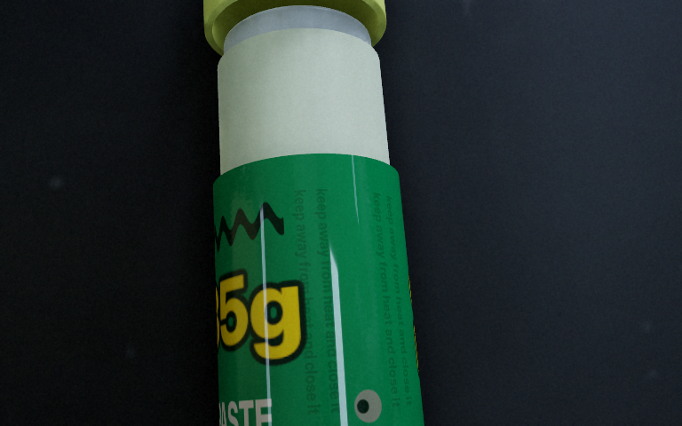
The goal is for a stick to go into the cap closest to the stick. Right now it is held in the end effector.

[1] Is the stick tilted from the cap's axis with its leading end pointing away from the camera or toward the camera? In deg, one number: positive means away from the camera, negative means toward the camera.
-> 1.4
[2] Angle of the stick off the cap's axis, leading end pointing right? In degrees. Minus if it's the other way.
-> 0.2
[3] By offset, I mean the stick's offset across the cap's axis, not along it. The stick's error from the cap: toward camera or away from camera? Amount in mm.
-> Away from camera, 2.0 mm.
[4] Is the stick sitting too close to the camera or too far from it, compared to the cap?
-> Too far
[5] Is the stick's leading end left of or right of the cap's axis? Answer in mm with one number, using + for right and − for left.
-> 0.1
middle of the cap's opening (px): (296, 32)
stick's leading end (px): (297, 43)
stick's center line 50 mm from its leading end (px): (316, 342)
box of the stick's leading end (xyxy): [223, 3, 370, 76]
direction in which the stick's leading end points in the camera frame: [-0.07, -0.96, 0.25]
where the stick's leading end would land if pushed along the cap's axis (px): (297, 38)
